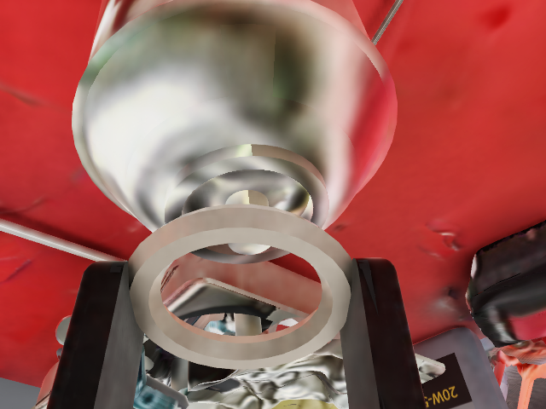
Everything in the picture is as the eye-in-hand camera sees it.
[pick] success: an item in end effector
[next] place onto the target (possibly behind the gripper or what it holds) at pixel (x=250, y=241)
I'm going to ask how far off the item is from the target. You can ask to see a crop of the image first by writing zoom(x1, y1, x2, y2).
zoom(90, 69, 430, 409)
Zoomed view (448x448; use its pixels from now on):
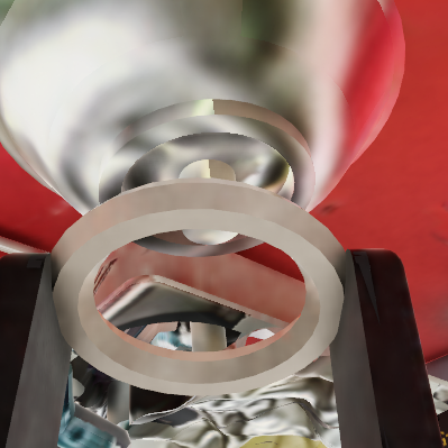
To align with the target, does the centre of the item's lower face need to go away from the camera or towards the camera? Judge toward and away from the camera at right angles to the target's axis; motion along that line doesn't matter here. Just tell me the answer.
towards
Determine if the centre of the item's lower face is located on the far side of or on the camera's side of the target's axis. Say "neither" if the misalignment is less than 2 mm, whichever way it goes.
far side
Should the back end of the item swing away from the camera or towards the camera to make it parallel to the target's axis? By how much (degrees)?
away, 9°
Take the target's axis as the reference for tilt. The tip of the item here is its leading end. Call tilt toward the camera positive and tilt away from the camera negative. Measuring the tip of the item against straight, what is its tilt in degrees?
-9°
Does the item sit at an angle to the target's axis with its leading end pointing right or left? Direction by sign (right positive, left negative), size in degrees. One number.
+5
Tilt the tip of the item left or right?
Left
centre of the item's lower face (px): x=200, y=283
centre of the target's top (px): x=212, y=226
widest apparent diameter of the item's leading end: 291 px
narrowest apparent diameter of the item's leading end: 195 px
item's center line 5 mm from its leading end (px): x=200, y=312
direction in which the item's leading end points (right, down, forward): [-0.02, -0.64, 0.77]
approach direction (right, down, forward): [-0.11, -0.75, 0.66]
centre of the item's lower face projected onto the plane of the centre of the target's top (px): x=199, y=262
